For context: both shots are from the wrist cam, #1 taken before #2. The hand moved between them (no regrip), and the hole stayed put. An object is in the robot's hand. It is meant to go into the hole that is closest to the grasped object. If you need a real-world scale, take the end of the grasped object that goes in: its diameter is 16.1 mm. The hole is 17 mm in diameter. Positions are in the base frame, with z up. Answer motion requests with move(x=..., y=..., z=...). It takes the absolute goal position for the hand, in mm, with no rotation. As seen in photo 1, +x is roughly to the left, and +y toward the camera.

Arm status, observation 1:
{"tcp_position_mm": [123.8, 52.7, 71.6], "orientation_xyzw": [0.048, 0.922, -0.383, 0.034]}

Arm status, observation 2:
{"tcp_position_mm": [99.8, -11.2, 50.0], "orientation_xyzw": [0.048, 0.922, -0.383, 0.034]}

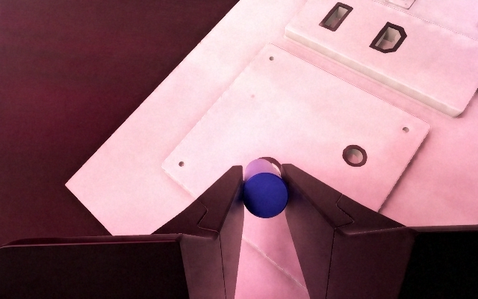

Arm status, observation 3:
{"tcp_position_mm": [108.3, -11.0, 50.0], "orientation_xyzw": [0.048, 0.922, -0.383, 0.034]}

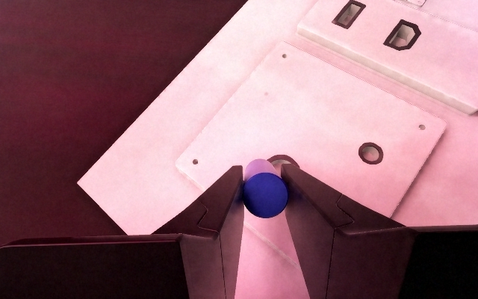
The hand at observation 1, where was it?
[123.8, 52.7, 71.6]
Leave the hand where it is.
move(x=108.3, y=-11.0, z=50.0)
